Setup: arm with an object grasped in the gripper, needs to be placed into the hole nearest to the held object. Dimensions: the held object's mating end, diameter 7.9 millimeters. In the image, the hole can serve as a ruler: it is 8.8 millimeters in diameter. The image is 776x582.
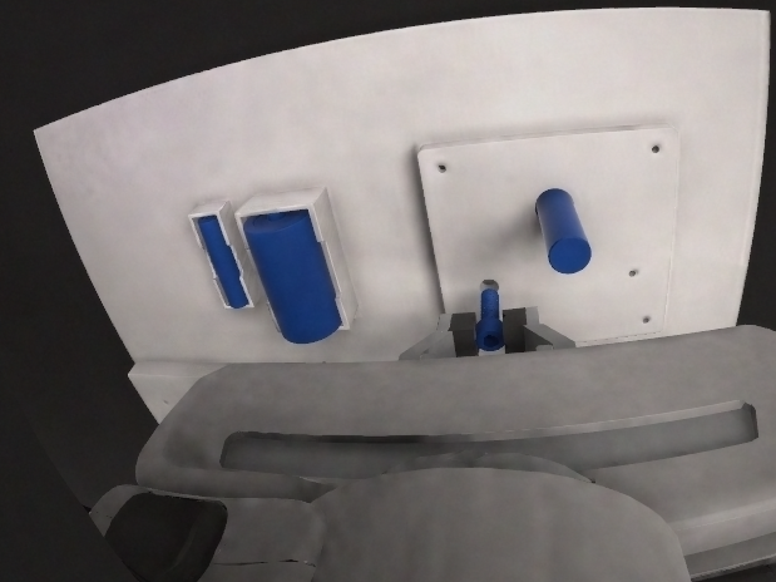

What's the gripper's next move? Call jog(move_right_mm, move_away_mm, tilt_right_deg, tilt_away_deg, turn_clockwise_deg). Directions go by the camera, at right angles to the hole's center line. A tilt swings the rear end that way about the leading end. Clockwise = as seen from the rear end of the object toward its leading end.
jog(-0.2, 3.5, 0, -7, 0)
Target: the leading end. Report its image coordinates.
[489, 295]
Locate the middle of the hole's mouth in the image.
[489, 287]
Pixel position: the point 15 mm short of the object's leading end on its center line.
[490, 319]
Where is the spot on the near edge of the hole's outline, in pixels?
[489, 279]
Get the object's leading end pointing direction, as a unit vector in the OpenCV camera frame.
[0.00, -0.57, 0.82]
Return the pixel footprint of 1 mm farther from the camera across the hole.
1.8
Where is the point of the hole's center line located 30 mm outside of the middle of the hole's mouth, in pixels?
[489, 327]
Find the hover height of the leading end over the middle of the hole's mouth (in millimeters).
11
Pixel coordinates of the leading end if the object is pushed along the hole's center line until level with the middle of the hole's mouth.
[489, 281]
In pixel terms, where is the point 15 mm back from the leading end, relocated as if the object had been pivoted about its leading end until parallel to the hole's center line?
[490, 315]
